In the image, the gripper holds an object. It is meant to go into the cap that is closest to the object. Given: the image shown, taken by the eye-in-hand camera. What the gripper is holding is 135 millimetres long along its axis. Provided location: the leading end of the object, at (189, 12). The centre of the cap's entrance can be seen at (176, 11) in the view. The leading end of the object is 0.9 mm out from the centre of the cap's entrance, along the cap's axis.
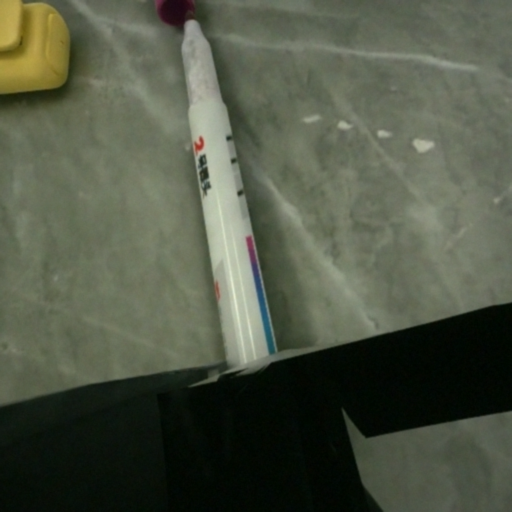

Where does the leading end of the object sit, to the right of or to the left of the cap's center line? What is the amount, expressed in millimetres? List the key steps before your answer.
Leading end at (189, 12), cap at (176, 11)
Gap along the axis ≈ 0.9 mm
Pushed straight in, it lands at (188, 9)
Its miss has a component of 12.4 px right
Scale that way ≈ 3.5 px/mm
Offset = 12.4 / 3.5 = 3.5 mm
Answer: right, 3.5 mm
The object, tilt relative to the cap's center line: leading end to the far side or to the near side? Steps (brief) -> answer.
Leading end at (189, 12)
50 mm back along its center line: (216, 161)
If it were straight, that would be at (221, 174)
The difference has a component of 11.8 px to the near side
At about 1.63 px/mm, that's 11.8 / 1.63 = 7.2 mm
Its rear end leans asin(7.2 / 50) = 8° that way, so its leading end points to the far side
Answer: far side
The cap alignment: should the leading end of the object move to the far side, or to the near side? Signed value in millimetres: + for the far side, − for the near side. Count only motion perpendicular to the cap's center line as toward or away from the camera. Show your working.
Leading end at (189, 12), cap at (176, 11)
Gap along the axis ≈ 0.9 mm
Pushed straight in, it lands at (188, 9)
Its miss has a component of 0.3 px to the near side
Scale that way ≈ 2.92 px/mm
Offset = 0.3 / 2.92 = 0.1 mm
Answer: 0.1
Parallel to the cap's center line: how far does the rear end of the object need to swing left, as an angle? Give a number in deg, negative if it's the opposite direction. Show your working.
Leading end at (189, 12)
50 mm back along its center line: (216, 161)
If it were straight, that would be at (221, 174)
The difference has a component of 3.1 px left
At about 3.93 px/mm, that's 3.1 / 3.93 = 0.8 mm
Its rear end leans asin(0.8 / 50) = 1° that way, so its leading end points right
Answer: -1
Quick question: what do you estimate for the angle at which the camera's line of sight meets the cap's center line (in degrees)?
46°
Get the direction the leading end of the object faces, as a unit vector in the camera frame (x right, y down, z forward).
[-0.19, -0.93, 0.31]
